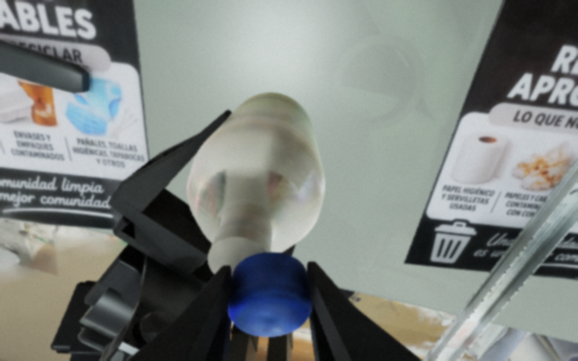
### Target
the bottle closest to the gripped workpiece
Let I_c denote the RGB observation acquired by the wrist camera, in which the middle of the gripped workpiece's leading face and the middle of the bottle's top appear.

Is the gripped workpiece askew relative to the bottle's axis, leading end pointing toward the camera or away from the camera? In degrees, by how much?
Toward, 5°
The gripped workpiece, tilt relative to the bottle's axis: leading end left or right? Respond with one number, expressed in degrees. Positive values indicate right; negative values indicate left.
-6
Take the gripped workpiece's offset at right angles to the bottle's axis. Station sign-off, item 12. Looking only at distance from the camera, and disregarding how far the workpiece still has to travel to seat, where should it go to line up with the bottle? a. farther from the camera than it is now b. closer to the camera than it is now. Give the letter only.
b
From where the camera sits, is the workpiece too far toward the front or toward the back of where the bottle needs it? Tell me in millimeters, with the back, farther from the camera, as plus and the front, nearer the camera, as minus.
+1 mm
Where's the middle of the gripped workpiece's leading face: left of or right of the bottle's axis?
Right
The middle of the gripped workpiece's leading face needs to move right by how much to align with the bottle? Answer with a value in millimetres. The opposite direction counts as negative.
-13
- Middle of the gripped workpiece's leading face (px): (269, 278)
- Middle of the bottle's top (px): (238, 262)
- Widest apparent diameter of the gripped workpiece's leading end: 75 px
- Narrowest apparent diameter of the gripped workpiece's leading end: 50 px
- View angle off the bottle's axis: 43°
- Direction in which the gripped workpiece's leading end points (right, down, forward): [-0.07, -0.53, 0.85]
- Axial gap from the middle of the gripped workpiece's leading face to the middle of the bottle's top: 5 mm
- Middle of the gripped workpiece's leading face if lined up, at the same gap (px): (236, 271)
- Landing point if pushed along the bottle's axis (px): (270, 269)
